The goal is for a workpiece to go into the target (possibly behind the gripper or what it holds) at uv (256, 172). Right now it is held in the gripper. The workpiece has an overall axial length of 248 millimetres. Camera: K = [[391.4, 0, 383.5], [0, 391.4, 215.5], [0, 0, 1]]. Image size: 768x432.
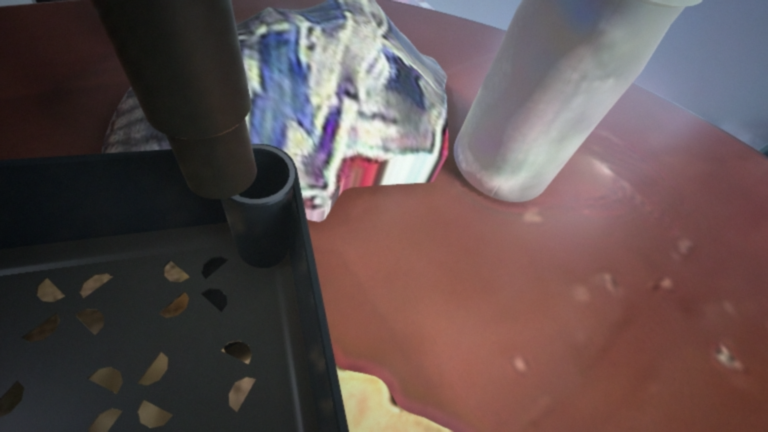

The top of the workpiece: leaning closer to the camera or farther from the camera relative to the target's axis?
Farther
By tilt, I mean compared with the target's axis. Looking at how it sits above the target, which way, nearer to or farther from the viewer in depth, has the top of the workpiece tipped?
Away from the viewer
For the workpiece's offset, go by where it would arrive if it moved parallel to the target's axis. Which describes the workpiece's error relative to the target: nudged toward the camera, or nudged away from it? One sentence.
It's nudged toward the camera.
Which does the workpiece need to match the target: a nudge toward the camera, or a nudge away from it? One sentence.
It needs a nudge away from the camera.
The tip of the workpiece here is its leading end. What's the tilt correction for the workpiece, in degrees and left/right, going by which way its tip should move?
4° left
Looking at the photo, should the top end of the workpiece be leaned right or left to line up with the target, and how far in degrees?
Right, 4°
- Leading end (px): (222, 175)
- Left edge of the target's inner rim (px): (223, 176)
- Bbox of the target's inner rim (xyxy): [223, 149, 287, 197]
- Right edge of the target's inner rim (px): (287, 168)
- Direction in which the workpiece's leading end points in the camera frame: [-0.10, 0.60, 0.79]
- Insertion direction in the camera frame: [-0.19, 0.54, 0.82]
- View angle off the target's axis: 39 degrees
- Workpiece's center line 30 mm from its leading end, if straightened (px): (191, 43)
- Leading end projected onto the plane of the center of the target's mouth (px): (226, 191)
